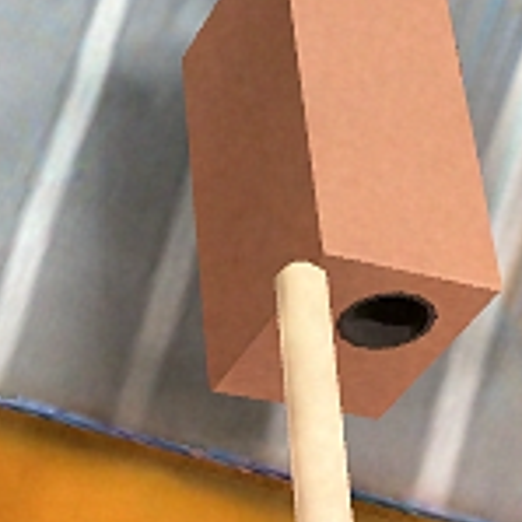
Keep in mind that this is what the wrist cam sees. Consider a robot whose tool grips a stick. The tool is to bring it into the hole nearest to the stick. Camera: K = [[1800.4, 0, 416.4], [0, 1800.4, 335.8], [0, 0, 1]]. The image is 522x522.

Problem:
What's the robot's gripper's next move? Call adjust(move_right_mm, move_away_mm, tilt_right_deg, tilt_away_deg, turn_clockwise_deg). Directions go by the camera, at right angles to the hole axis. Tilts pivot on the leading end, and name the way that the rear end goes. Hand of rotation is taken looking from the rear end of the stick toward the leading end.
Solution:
adjust(7.5, 19.3, 1, 1, 0)
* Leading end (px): (300,269)
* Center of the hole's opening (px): (386,321)
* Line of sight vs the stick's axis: 54.2°
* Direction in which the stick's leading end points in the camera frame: [-0.11, -0.83, 0.55]
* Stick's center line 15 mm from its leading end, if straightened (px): (317,411)
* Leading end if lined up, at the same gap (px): (393,369)
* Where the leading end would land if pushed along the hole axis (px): (293,218)
